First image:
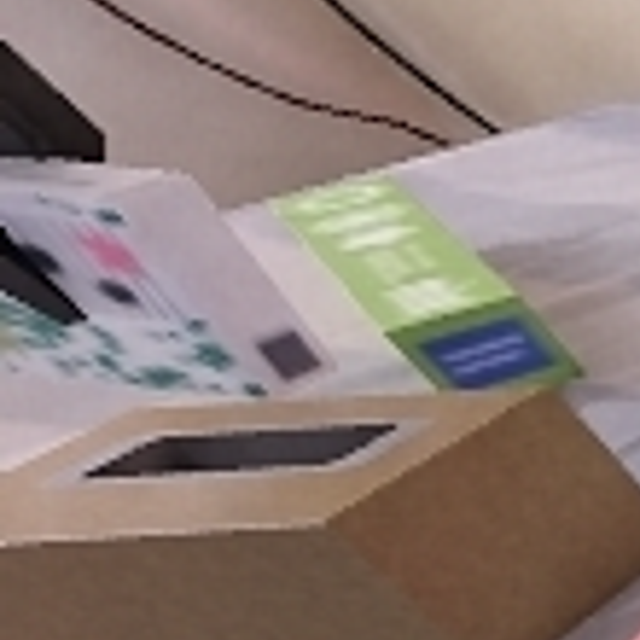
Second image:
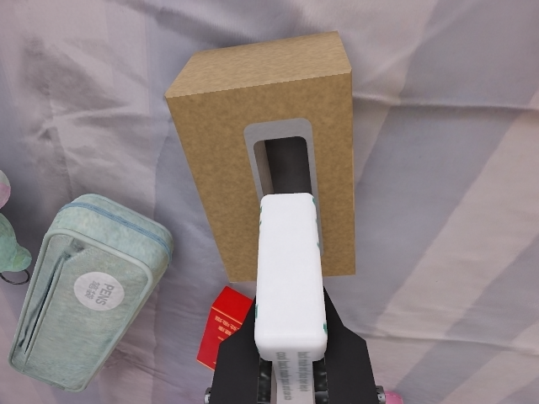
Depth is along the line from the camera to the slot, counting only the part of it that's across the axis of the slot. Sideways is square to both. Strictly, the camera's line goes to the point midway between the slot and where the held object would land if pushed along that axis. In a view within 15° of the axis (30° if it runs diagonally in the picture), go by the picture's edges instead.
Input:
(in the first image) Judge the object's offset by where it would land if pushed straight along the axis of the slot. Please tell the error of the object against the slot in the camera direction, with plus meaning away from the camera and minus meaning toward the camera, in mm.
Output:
-3 mm
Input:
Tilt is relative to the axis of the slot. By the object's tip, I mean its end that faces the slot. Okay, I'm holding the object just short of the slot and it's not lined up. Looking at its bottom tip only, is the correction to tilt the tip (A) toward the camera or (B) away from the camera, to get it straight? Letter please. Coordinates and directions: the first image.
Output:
A
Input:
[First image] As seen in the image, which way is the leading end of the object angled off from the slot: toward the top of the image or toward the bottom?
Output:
bottom
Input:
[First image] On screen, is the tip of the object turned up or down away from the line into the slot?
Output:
down
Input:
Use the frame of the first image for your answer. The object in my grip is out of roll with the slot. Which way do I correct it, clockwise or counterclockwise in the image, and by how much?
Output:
Counterclockwise, by 5°.
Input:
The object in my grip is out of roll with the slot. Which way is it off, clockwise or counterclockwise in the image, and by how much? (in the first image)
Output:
Clockwise, by 5°.
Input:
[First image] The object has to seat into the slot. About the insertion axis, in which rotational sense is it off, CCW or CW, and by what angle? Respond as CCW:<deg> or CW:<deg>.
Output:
CW:5
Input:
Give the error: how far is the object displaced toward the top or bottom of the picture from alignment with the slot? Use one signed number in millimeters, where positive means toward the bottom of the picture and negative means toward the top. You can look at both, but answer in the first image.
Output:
-3 mm
